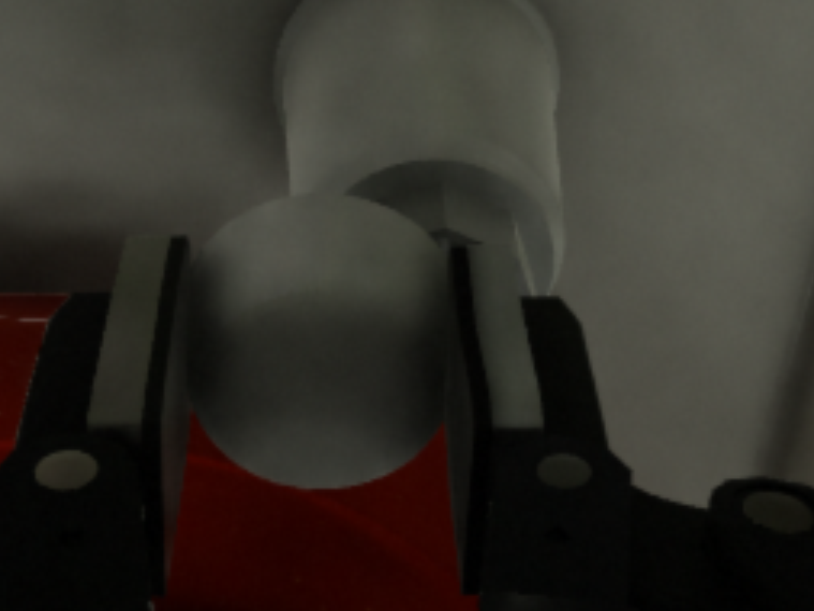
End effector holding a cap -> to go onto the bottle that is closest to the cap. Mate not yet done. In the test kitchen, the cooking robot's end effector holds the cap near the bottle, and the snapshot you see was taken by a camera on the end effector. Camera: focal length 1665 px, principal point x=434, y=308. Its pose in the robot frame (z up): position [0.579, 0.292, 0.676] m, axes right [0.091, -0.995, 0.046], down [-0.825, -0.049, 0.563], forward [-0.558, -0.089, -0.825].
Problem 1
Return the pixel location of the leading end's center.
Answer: x=322, y=316

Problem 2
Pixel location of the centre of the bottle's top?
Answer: x=436, y=318

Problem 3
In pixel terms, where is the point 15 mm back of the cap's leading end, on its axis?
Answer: x=321, y=393

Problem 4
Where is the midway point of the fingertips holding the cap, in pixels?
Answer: x=322, y=302

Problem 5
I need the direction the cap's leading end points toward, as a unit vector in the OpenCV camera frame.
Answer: [-0.05, -0.54, 0.84]

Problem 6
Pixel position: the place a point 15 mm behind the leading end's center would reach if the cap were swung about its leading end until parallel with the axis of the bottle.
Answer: x=321, y=396

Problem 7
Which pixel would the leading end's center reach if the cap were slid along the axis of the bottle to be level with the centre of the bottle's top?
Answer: x=323, y=250

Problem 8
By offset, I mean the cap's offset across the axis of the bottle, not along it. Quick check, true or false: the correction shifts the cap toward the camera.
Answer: False

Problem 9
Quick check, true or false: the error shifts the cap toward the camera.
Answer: True

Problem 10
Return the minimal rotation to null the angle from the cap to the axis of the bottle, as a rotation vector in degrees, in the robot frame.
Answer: [0, -1, 0]

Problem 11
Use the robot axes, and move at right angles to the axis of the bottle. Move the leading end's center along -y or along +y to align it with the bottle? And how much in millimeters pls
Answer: -y, 14.6 mm

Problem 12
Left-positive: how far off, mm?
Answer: 13.6 mm

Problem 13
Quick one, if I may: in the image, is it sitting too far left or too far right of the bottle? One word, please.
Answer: left

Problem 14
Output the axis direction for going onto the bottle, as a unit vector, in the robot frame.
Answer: [0.00, 0.00, -1.00]

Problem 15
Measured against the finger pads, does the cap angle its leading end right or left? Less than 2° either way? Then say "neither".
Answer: neither

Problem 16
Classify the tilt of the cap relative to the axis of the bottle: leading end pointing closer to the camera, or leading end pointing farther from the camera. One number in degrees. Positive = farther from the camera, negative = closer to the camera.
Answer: +1
